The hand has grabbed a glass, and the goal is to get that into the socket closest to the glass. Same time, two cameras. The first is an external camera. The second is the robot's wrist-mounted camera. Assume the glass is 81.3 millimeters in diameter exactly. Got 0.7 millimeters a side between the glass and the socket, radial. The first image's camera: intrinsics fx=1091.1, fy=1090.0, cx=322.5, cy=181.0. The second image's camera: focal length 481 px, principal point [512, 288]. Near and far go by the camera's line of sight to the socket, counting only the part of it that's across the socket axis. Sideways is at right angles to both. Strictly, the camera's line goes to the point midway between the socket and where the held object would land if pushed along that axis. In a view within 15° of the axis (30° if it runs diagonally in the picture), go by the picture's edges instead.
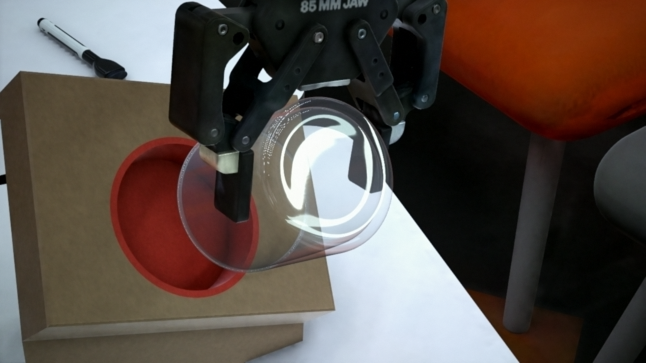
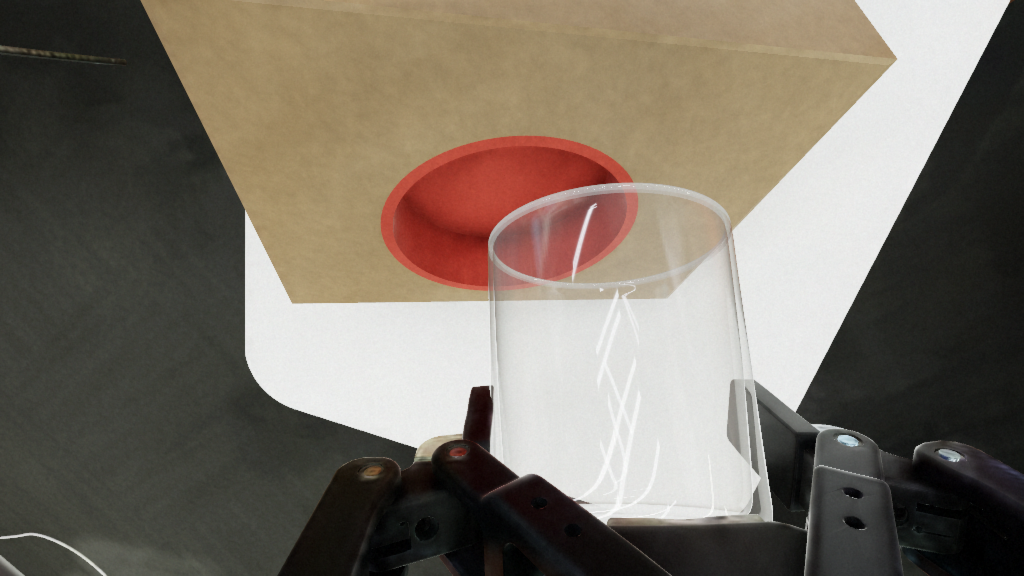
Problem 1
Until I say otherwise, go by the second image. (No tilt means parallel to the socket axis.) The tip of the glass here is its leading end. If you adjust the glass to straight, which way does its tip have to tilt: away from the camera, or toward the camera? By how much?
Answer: Away from the camera, 7.8 degrees
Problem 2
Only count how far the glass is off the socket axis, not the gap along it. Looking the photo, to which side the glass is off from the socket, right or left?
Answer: Right
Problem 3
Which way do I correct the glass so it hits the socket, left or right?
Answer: left
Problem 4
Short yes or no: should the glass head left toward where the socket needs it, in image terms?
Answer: Yes
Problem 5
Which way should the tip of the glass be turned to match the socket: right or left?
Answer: Left
